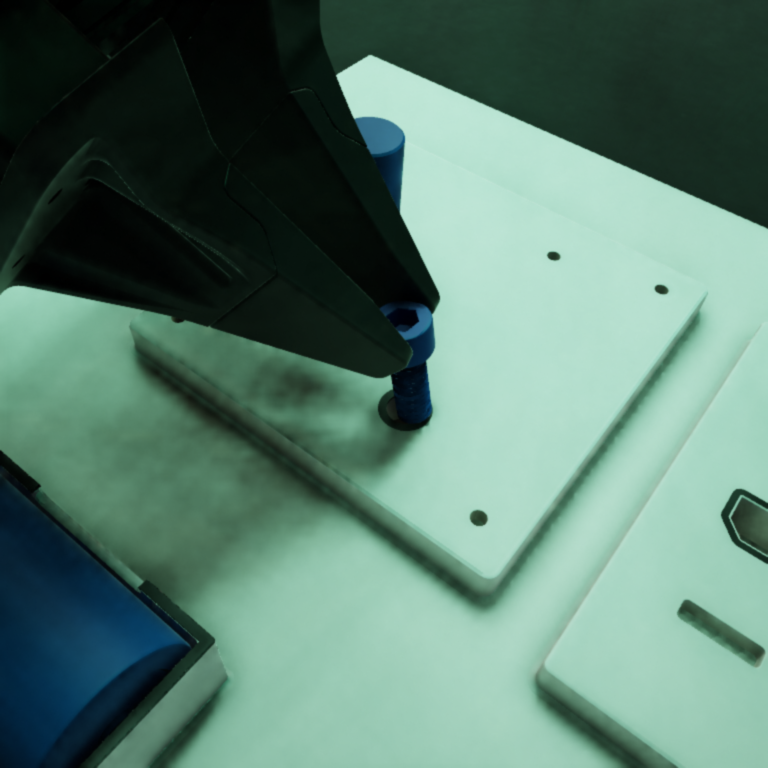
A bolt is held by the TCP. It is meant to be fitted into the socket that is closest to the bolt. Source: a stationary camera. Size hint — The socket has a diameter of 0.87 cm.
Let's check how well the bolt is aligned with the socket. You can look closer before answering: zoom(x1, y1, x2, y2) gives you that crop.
zoom(330, 290, 490, 450)
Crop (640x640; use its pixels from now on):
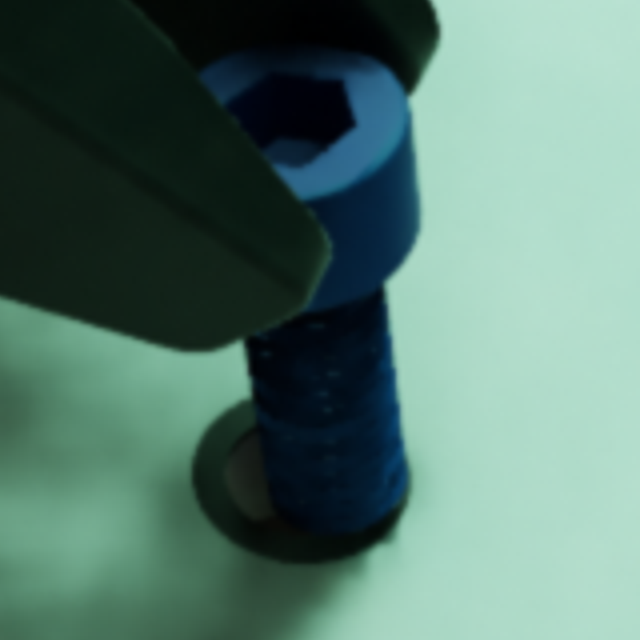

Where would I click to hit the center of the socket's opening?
x=301, y=474

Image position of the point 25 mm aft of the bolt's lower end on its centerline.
x=292, y=165

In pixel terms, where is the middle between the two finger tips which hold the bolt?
x=324, y=190

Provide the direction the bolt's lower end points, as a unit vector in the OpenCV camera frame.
[0.12, 0.69, 0.72]

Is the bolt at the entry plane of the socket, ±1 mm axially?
yes

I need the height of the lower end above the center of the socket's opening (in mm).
0.9 mm

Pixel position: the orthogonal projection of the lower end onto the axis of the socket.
x=302, y=464

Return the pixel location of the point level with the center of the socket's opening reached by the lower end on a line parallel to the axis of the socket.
x=336, y=494

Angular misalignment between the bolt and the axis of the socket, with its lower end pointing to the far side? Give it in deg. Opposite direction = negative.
-3.7

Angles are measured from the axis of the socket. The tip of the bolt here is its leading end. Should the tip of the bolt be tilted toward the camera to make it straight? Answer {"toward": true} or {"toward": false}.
{"toward": false}

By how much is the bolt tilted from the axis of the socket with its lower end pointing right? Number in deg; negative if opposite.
9.8

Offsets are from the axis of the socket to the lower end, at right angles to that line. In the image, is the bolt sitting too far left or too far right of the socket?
Right

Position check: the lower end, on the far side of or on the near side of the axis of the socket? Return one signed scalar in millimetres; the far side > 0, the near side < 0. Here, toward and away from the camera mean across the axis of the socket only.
-1.2

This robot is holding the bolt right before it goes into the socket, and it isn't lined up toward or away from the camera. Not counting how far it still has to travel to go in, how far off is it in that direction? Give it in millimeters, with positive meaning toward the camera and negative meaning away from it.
+1.2 mm
